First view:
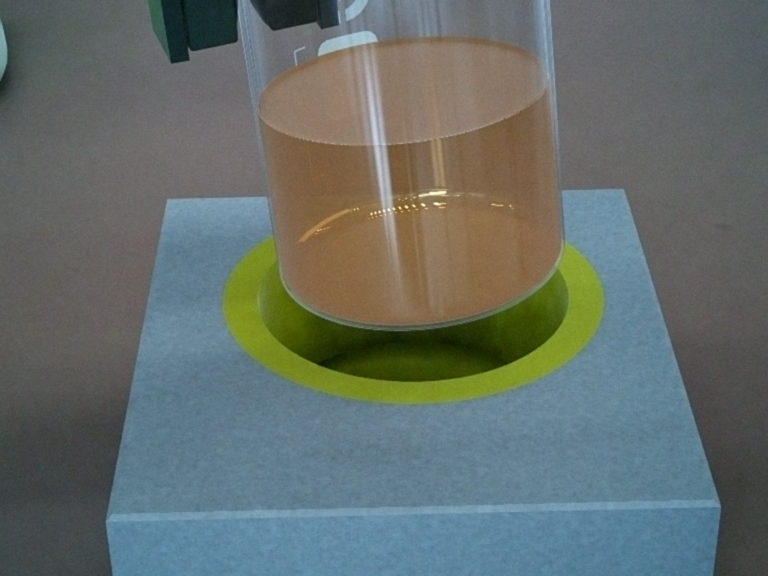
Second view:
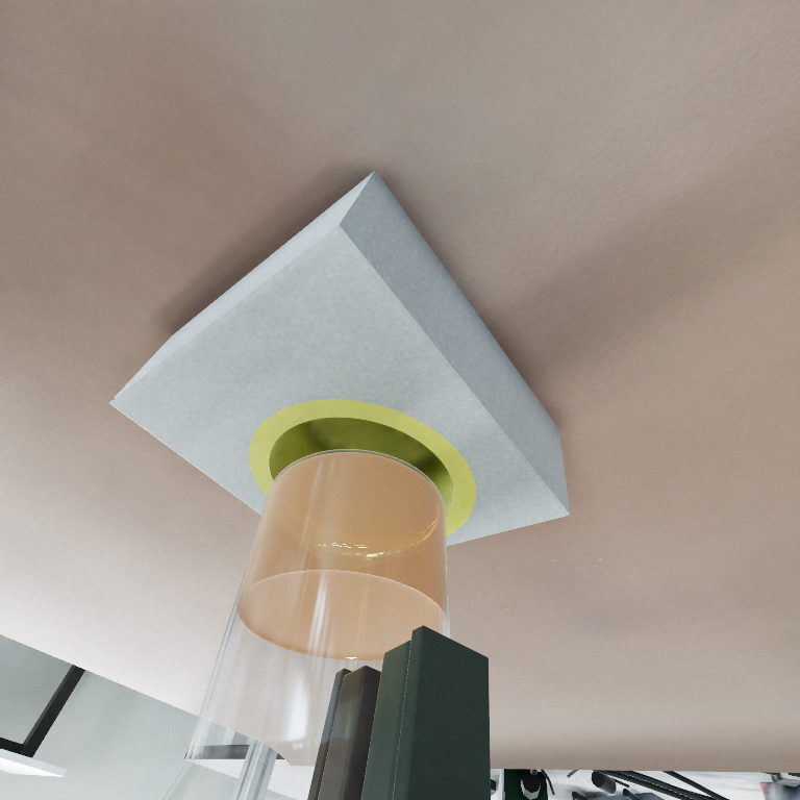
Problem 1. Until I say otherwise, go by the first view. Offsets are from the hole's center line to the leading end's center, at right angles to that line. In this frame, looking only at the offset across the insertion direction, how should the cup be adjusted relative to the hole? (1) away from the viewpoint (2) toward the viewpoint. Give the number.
2
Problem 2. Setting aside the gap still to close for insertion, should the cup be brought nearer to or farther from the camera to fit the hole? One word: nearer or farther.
nearer
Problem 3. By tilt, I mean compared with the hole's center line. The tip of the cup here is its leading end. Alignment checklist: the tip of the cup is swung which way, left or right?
right
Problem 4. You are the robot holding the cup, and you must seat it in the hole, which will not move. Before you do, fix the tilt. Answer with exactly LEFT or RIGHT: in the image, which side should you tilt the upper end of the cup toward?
RIGHT
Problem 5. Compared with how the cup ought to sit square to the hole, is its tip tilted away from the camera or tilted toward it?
Toward it
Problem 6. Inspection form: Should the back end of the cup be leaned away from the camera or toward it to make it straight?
The back end should be leaned 4° toward the camera.
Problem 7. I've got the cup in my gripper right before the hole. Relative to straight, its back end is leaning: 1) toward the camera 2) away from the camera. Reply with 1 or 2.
2
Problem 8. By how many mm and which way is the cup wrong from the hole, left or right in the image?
2.5 mm right
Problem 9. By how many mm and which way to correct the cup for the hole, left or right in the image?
2.5 mm left
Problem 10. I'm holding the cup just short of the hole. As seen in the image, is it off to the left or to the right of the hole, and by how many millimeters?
To the right, 2.5 mm
